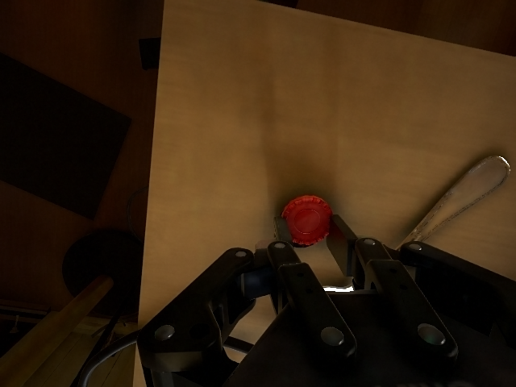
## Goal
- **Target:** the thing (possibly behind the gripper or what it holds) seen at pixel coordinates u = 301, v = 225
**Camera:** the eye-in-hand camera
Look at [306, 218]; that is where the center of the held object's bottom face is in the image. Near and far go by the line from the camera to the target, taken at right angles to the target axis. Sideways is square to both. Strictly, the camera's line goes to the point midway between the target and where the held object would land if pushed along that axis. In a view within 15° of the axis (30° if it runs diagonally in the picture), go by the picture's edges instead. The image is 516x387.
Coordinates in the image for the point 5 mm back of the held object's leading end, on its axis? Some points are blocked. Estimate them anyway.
[307, 222]

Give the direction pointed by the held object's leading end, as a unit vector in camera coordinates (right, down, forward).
[-0.04, -0.32, 0.95]

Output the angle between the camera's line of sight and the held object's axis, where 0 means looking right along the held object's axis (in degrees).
27.0

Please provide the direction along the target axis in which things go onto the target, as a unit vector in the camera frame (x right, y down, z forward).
[-0.01, -0.26, 0.97]

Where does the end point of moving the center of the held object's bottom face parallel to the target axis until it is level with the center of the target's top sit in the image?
[305, 216]

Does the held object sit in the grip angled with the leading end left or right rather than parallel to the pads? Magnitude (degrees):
Unclear from this view: somewhere between 24.0° left and 4.0° right. A closer look or another angle would help.

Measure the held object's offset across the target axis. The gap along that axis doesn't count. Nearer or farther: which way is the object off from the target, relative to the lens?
Nearer

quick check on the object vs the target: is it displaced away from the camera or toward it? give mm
toward the camera, 4.7 mm
